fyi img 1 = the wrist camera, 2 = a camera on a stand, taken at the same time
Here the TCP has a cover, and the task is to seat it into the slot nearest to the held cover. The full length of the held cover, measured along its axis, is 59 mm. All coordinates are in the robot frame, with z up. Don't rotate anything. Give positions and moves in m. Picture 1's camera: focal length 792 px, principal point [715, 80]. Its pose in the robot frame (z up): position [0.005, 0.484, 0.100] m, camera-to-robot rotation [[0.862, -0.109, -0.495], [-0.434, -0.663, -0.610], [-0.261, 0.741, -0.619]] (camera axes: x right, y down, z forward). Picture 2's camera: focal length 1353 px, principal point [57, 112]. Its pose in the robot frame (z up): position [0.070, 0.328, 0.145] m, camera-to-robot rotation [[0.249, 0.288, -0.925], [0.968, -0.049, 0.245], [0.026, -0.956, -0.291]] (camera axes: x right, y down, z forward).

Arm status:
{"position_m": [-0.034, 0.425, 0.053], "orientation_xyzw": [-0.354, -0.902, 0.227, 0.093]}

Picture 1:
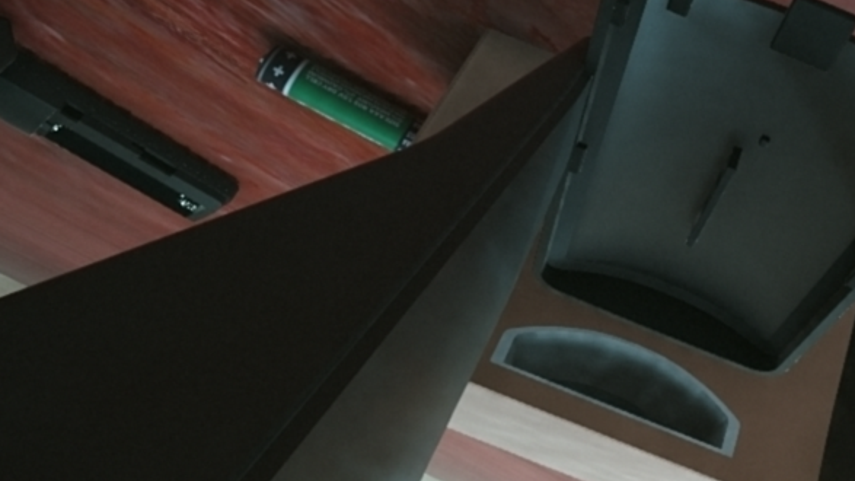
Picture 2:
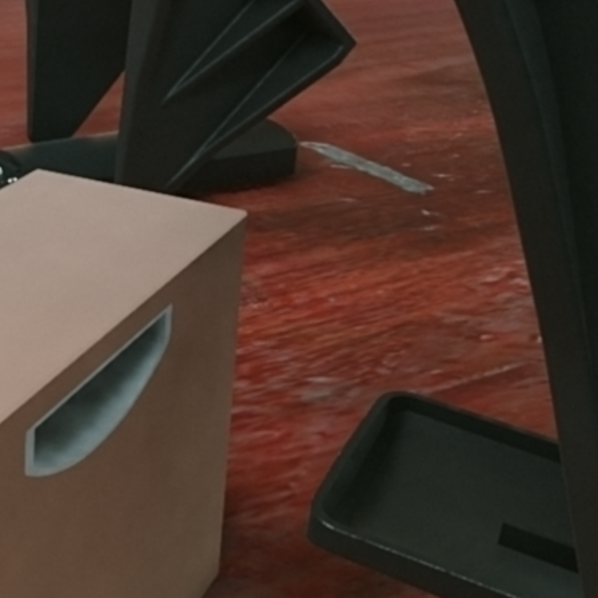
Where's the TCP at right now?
[-0.034, 0.425, 0.053]

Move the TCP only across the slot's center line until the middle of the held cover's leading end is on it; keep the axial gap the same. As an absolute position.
[-0.034, 0.425, 0.054]

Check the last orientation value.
[-0.354, -0.902, 0.227, 0.093]
